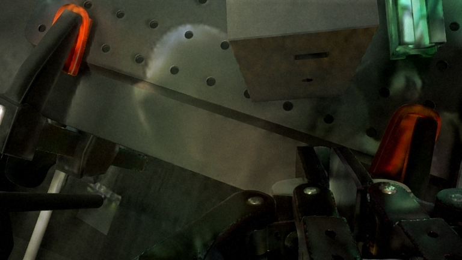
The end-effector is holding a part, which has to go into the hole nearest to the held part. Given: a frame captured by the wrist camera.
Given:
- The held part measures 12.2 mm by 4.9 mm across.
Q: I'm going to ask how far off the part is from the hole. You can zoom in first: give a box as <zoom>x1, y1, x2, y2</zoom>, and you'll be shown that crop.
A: <zoom>240, 30, 400, 190</zoom>
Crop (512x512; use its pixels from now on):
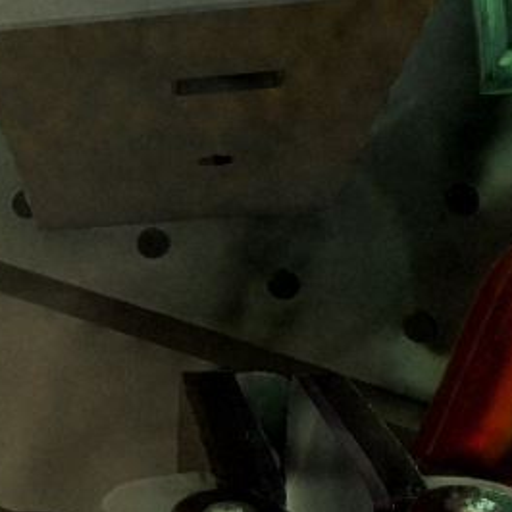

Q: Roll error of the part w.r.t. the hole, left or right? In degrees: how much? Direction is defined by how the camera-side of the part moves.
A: 12° right

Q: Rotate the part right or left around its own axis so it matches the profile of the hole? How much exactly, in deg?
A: 12° left

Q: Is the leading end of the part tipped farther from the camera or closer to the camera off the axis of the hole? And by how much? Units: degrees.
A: 3° farther

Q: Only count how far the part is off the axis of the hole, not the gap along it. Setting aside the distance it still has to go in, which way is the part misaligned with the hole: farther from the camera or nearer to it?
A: Farther

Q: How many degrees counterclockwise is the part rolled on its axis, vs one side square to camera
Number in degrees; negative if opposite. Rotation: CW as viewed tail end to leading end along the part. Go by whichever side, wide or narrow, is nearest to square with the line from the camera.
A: -16

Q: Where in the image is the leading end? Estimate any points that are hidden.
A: [248, 374]

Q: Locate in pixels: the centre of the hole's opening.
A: [227, 83]

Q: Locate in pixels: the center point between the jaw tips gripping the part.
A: [261, 439]

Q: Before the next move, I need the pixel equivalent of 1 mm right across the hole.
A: 7.6

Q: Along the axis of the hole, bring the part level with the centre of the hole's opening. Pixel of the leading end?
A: [227, 108]

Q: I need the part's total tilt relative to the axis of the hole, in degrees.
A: 3
